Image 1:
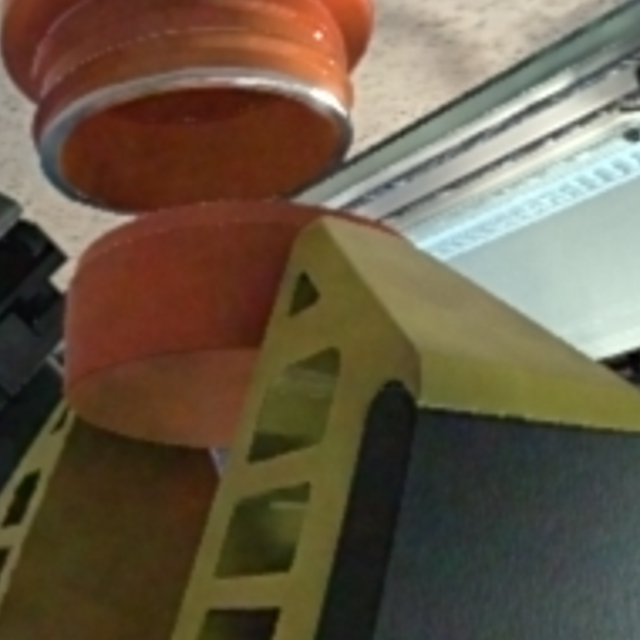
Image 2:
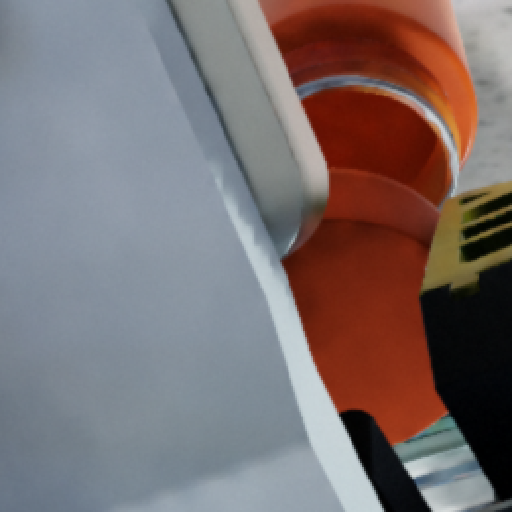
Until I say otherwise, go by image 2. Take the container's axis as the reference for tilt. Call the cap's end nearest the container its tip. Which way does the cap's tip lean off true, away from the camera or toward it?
Away
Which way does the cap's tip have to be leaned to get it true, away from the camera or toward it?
Toward
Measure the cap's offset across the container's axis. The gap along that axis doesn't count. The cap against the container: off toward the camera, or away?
away
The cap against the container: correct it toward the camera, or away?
toward the camera
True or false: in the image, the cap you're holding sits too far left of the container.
True
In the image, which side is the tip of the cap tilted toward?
Right
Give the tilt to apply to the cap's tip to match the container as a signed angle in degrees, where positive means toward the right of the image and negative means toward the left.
-2°
